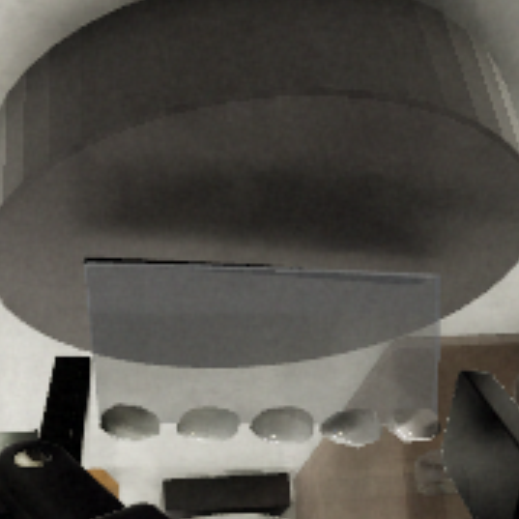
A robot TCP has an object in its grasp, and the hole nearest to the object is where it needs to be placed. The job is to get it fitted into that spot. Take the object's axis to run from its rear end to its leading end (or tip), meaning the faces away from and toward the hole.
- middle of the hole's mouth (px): (266, 270)
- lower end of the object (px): (274, 267)
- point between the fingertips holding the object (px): (269, 388)
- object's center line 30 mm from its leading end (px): (286, 417)
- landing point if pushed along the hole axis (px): (272, 250)
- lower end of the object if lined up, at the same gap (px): (268, 286)
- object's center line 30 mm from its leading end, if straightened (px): (291, 411)
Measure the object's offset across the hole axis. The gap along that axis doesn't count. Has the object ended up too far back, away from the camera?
No
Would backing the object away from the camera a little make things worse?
No
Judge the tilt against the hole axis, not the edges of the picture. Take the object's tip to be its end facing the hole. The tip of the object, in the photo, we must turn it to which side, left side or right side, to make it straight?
left
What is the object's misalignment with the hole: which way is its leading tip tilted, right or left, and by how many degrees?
Right, 2 degrees
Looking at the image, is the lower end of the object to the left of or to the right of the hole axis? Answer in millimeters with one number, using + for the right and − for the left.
1.7
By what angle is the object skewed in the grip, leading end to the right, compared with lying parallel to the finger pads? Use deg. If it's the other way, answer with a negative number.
-4
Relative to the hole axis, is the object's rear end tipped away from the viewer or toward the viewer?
away
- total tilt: 8°
